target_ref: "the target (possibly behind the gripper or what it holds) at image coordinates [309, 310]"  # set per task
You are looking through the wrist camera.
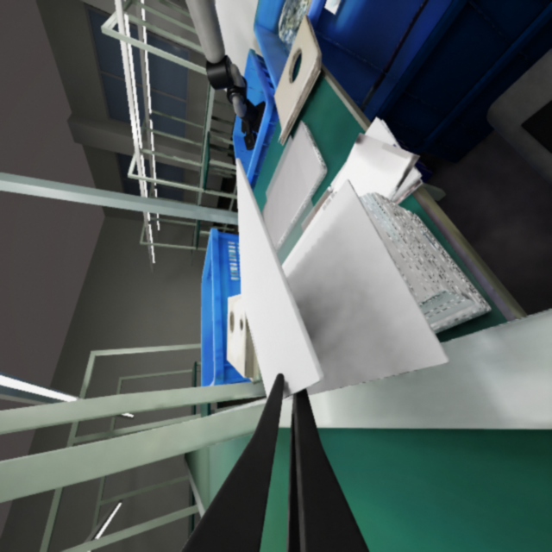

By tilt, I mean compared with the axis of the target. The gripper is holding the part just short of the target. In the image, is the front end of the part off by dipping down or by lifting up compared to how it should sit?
up
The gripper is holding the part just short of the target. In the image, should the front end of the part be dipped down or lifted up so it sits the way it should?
down
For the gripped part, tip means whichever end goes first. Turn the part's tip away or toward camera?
away
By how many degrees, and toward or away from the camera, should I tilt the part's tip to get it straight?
10.5 degrees, away from the camera.
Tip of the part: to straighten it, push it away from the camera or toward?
Away
